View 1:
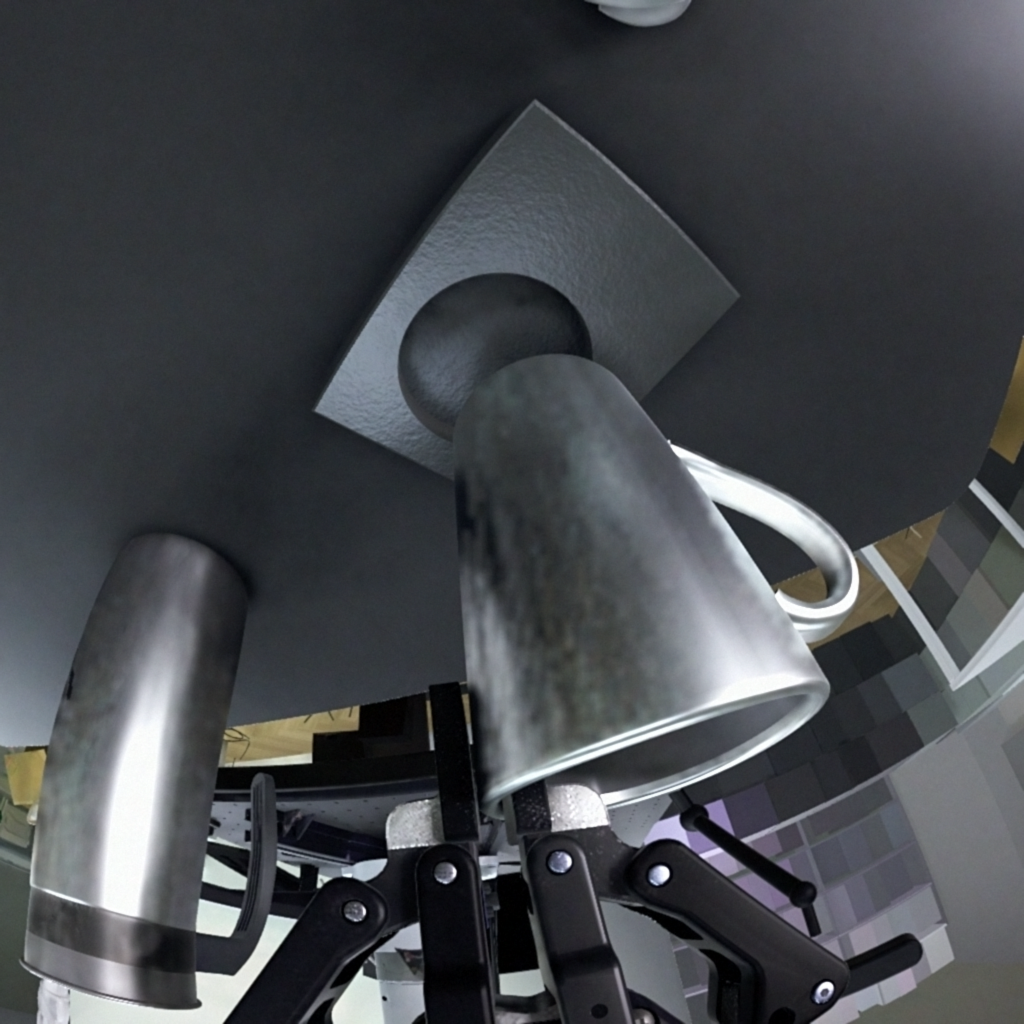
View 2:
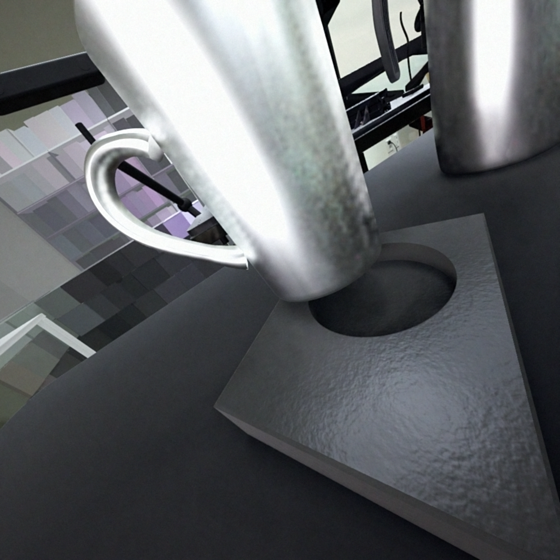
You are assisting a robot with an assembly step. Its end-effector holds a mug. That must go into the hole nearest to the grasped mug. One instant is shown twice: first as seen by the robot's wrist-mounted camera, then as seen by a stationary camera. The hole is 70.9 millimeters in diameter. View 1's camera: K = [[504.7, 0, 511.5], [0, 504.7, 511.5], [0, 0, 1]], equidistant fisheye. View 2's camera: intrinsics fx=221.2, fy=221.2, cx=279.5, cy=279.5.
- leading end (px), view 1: [543, 431]
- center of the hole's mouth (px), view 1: [497, 368]
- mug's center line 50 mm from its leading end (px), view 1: [580, 531]
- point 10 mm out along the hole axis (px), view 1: [501, 380]
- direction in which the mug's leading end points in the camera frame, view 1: [-0.18, -0.72, 0.67]
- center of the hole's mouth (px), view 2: [370, 281]
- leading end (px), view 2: [323, 265]
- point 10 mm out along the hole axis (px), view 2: [365, 267]
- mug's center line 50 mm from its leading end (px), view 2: [283, 188]
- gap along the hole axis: 8.2 mm
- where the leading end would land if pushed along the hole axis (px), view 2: [328, 275]
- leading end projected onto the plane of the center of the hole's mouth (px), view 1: [539, 420]
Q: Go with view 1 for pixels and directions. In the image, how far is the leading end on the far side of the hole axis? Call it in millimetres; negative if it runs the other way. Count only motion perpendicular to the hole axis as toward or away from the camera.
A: 27.4
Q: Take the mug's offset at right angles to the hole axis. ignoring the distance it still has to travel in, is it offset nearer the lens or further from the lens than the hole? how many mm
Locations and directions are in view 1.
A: further from the lens, 27.4 mm
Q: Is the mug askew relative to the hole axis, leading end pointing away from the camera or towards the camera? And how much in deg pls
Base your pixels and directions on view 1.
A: towards, 5.3°
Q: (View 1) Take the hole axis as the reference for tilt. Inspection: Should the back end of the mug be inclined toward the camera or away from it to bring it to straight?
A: The back end should be inclined 5.3° toward the camera.
